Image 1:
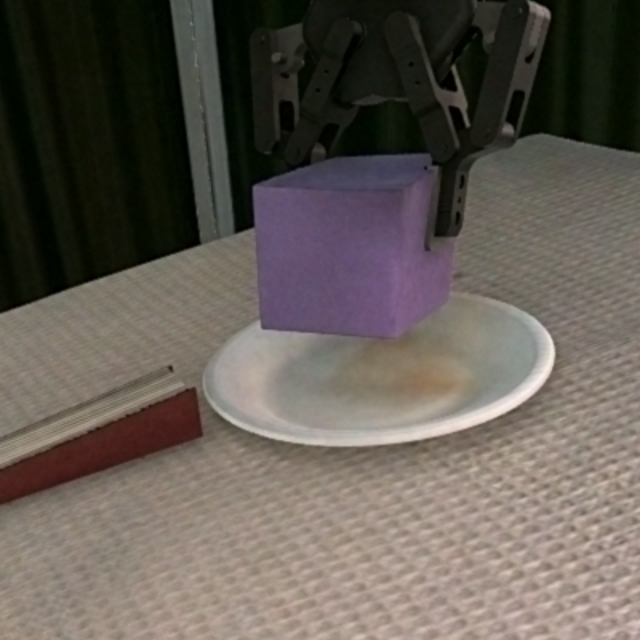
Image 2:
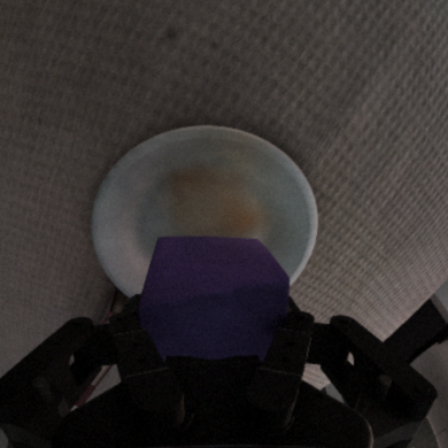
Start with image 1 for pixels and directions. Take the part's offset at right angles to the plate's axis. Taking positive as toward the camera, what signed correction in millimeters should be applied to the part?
-9.6 mm
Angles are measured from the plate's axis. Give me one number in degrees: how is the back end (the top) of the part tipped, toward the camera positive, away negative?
-6°
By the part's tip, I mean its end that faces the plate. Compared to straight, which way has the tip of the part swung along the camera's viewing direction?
Toward the camera
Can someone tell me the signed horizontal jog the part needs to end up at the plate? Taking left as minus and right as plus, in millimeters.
+3.4 mm
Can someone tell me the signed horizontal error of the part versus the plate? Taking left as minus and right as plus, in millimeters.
-3.4 mm
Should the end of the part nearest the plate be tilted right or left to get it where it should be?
right
